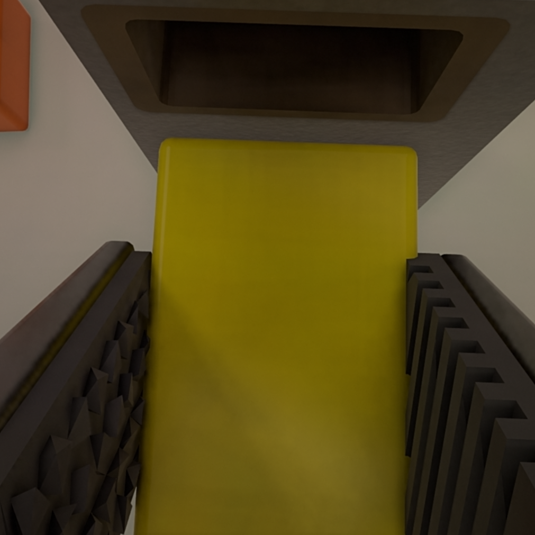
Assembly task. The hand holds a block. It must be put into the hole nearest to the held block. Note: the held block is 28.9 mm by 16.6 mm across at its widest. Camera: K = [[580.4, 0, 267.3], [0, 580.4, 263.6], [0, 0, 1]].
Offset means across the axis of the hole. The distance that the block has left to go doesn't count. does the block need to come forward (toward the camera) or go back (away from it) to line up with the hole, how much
forward, 9.8 mm
